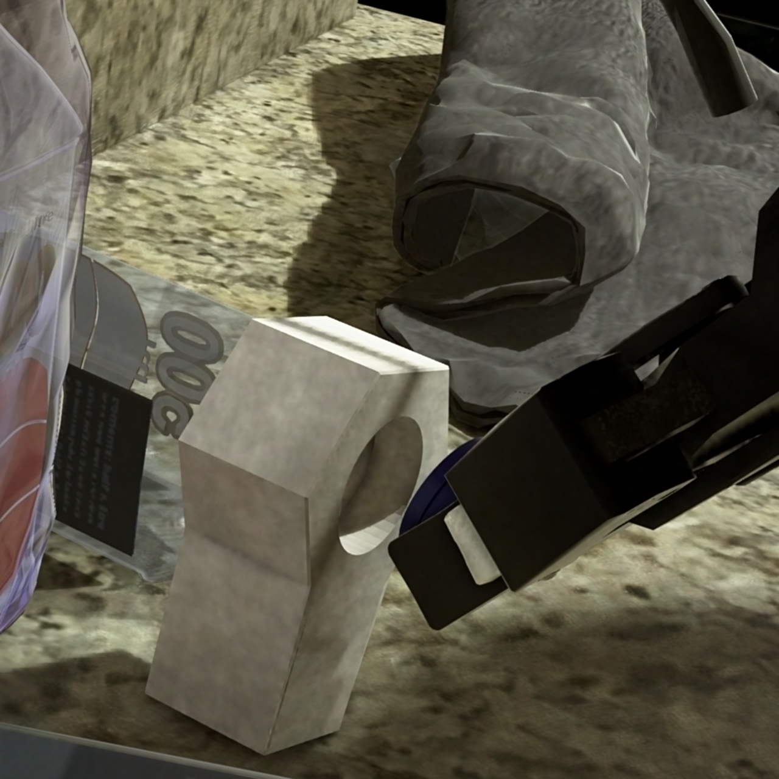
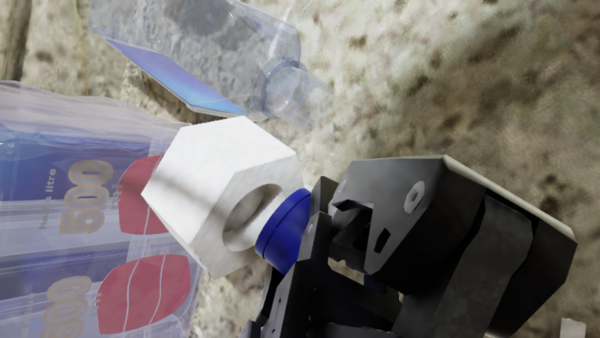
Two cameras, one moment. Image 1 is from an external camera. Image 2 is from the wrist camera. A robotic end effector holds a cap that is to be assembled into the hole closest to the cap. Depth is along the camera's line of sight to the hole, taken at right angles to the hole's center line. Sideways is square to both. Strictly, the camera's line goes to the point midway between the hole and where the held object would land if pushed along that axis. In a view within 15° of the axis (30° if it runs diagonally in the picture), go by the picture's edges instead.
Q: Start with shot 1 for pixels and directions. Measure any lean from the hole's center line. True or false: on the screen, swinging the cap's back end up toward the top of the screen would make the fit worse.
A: False
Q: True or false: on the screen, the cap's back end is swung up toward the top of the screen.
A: False
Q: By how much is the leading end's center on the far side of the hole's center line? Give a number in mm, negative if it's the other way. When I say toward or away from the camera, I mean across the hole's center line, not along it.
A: 6.1
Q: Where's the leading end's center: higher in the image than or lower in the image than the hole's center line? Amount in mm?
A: 4.3 mm higher
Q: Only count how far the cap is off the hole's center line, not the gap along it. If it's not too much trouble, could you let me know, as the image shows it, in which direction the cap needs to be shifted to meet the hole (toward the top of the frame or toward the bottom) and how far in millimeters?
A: Toward the bottom of the frame, 4.3 mm
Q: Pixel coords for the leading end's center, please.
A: (447, 494)
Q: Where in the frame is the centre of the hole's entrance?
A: (381, 485)
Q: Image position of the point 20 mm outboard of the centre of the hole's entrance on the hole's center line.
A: (455, 518)
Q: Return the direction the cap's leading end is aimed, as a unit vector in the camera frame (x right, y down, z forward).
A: [-0.72, -0.56, 0.41]
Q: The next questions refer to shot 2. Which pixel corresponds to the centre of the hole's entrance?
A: (255, 218)
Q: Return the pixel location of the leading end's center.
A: (282, 220)
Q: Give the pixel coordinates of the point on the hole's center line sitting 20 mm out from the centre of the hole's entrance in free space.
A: (287, 246)
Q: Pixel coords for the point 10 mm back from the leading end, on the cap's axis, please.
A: (301, 236)
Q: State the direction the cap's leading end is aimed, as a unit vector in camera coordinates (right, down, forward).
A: [-0.77, -0.56, 0.30]
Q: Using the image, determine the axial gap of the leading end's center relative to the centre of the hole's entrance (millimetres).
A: 13.0
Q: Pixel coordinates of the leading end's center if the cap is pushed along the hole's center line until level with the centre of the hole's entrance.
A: (260, 203)
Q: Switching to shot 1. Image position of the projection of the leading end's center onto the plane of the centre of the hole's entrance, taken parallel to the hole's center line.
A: (399, 473)
